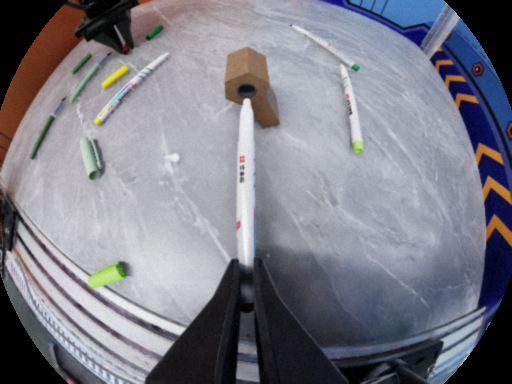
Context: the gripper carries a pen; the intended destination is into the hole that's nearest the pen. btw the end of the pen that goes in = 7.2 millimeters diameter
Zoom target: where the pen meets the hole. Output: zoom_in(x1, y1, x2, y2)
zoom_in(200, 60, 300, 160)
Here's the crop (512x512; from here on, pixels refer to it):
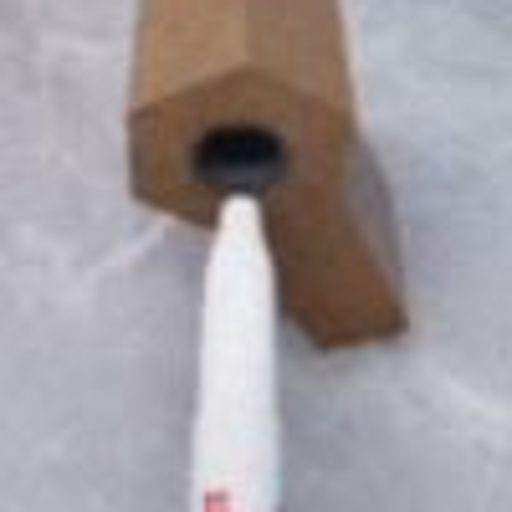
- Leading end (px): (241, 181)
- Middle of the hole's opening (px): (238, 158)
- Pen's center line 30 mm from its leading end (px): (237, 394)
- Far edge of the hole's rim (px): (239, 189)
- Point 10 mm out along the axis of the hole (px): (239, 213)
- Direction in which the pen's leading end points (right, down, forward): [0.00, -1.00, 0.10]
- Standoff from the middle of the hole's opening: 1.4 mm
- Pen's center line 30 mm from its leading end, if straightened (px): (246, 370)
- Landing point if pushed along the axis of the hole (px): (241, 174)
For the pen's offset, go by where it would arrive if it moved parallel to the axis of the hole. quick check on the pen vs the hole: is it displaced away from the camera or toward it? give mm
away from the camera, 2.8 mm
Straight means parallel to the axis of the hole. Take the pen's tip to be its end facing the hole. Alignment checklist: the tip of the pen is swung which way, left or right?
right
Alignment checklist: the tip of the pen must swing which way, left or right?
left
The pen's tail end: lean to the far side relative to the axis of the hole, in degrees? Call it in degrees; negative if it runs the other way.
+11
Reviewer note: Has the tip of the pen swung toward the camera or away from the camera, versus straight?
The tip has swung 11° toward the camera.
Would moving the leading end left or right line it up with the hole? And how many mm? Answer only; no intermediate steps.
Left, 0.3 mm
